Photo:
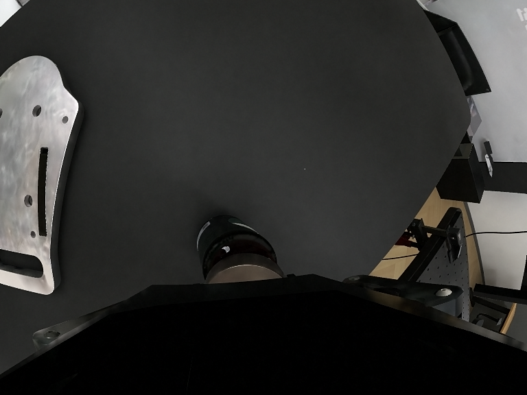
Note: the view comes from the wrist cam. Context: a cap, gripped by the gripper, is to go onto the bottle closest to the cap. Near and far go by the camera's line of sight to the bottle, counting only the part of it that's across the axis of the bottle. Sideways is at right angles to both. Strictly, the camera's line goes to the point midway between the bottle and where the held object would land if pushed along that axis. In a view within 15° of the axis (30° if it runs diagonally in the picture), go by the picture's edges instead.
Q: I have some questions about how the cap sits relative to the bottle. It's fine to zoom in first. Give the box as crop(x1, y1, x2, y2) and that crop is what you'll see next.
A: crop(160, 160, 330, 330)
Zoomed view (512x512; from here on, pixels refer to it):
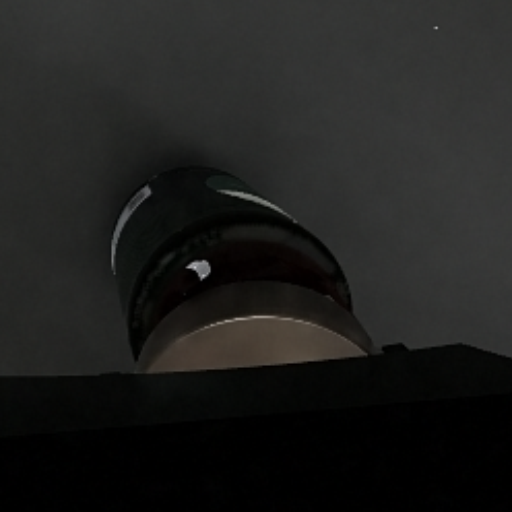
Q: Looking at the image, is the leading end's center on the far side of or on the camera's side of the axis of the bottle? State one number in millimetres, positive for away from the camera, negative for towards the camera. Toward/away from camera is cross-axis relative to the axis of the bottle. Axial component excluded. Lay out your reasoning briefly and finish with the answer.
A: Leading end at (259, 394), bottle at (272, 367)
Gap along the axis ≈ 16.0 mm
Pushed straight on, it lands at (241, 365)
Its miss has a component of 17.9 px towards the camera
Scale that way ≈ 3.64 px/mm
Offset = 17.9 / 3.64 = 4.9 mm
Final answer: -4.9
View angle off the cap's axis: 30°
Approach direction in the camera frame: [-0.33, -0.09, 0.94]
